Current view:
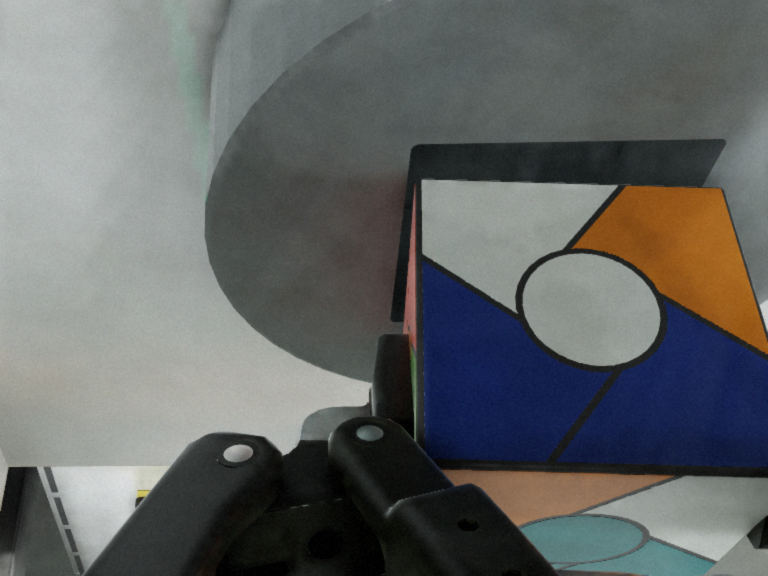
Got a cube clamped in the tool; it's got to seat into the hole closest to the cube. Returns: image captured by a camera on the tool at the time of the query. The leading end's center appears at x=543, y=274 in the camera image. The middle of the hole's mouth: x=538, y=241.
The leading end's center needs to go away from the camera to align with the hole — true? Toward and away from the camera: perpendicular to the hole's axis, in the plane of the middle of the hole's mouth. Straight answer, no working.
No
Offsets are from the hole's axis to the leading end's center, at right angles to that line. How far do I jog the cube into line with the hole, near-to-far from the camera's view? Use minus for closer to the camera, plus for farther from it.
-5.2 mm
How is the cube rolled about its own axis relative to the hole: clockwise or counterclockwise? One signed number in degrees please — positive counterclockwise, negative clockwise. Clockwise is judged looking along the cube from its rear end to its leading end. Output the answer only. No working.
2
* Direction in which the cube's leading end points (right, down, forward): [0.02, -0.80, 0.59]
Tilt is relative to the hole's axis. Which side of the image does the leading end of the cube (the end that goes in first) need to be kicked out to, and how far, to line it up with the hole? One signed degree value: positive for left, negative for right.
5°
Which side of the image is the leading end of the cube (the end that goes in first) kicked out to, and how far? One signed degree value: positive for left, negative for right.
-5°
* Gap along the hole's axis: 4.9 mm
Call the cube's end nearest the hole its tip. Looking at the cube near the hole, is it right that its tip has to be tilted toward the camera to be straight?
Yes
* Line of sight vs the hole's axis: 54°
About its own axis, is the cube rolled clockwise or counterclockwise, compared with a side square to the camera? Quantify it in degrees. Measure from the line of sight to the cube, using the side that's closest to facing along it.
14° clockwise
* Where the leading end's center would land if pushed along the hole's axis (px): x=538, y=256
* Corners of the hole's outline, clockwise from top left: x=411, y=144, x=728, y=138, x=631, y=313, x=389, y=322
